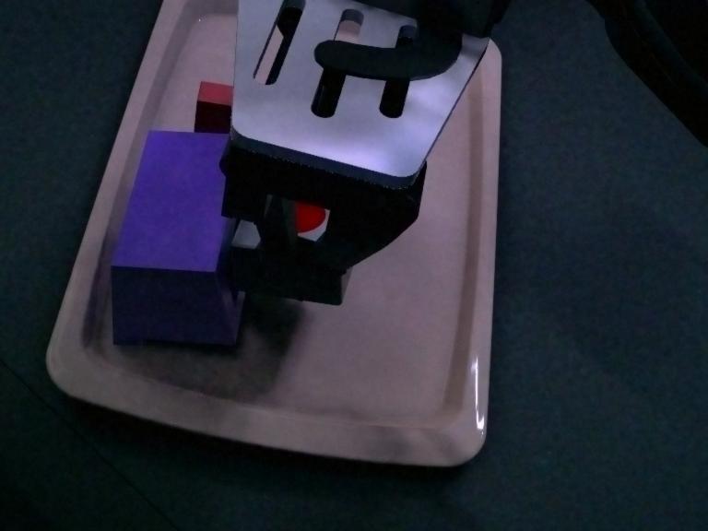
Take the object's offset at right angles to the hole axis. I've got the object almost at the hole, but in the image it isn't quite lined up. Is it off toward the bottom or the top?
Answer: top

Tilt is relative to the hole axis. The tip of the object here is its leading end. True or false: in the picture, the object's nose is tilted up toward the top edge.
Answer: True

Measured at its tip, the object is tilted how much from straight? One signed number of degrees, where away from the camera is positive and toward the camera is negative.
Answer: +2.4°

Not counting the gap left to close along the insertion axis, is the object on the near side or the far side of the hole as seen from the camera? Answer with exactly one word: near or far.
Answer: far

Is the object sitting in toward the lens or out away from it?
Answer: out

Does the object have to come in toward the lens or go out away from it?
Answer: in
